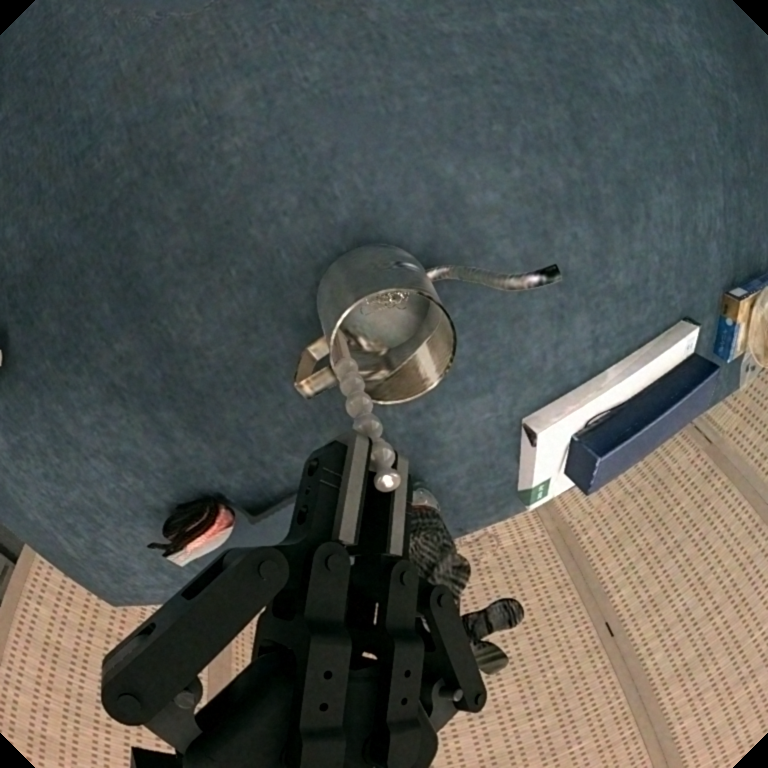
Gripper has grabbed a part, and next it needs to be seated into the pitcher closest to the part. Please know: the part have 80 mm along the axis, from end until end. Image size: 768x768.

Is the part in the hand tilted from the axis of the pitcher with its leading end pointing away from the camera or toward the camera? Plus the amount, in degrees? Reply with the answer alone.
away, 1°

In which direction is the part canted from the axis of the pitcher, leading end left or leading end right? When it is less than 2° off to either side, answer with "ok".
left

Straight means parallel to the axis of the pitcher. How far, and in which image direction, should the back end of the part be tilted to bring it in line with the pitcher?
6° to the left

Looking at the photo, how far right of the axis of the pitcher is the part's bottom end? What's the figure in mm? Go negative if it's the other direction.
-25

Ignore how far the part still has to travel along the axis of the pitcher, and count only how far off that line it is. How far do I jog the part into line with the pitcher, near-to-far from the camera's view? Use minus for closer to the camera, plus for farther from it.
-2 mm

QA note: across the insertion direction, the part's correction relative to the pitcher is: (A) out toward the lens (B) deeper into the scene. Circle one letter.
A
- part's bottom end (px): (346, 366)
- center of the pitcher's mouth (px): (394, 350)
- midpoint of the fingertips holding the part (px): (362, 467)
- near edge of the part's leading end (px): (343, 357)
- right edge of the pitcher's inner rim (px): (453, 336)
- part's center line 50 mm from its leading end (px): (368, 427)
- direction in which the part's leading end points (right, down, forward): [-0.25, -0.49, 0.83]
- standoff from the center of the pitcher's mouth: 1 mm
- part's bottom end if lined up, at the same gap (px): (395, 351)
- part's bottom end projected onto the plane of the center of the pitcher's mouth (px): (345, 365)
